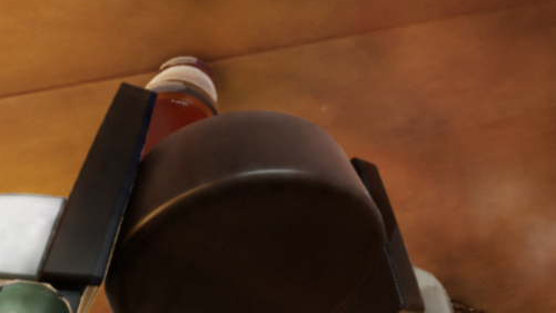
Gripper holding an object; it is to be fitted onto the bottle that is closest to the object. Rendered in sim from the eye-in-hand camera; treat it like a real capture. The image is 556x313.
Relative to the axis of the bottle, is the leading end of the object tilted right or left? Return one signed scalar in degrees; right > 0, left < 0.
-4

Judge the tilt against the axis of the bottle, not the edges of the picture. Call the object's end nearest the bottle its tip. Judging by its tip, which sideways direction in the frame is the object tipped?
Left

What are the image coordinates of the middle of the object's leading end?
(245, 204)

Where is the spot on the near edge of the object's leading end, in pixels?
(267, 107)

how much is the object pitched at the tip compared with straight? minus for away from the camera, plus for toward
+12°

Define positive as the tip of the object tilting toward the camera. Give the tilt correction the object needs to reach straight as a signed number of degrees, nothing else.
-12

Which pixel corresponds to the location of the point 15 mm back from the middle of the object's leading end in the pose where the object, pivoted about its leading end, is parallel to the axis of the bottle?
(252, 250)

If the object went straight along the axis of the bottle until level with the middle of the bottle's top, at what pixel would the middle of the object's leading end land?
(231, 112)

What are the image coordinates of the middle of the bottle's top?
(168, 148)

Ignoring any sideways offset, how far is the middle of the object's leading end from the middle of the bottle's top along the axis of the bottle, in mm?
67.7 mm

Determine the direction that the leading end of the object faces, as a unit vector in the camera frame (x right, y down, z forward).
[-0.21, -0.50, 0.84]

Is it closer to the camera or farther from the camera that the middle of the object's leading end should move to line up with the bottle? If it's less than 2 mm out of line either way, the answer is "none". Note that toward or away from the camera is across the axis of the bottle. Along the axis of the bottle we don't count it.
farther
